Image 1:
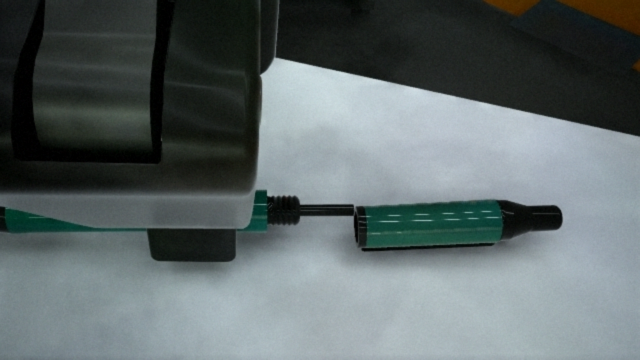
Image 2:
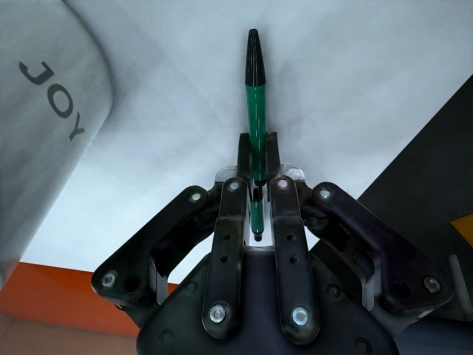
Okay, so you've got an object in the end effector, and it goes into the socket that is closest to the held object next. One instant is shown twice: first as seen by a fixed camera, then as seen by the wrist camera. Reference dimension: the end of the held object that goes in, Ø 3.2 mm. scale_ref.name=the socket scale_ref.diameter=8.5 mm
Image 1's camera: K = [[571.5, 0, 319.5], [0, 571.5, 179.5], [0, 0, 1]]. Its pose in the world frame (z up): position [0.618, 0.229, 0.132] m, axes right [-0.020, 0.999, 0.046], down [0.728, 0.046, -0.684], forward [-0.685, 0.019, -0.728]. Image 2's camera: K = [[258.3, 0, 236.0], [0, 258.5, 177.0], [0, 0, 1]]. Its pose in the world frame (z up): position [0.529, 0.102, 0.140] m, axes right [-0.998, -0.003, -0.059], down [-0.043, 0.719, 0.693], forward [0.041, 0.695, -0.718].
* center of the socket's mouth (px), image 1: (356,227)
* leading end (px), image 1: (353,210)
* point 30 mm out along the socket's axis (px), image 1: (243,233)
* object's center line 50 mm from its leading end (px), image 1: (162,211)
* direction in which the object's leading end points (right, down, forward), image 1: [0.99, 0.00, 0.11]
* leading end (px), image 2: (260,196)
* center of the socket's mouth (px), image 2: (255,194)
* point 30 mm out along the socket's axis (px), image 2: (254,162)
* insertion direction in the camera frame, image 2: [0.09, 0.74, 0.66]
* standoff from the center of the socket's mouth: 1 mm
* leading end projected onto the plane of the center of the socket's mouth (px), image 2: (260,197)
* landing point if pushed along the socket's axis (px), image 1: (355,209)
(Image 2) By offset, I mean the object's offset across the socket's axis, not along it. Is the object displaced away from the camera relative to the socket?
No
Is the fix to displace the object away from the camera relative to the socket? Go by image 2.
Yes
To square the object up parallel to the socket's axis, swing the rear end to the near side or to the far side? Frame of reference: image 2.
far side
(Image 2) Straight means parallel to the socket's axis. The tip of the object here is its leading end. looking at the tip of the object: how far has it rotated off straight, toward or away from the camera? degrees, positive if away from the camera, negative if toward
+4°
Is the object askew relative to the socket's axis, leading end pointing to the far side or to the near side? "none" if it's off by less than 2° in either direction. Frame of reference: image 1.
far side
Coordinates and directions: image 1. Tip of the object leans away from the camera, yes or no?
Yes
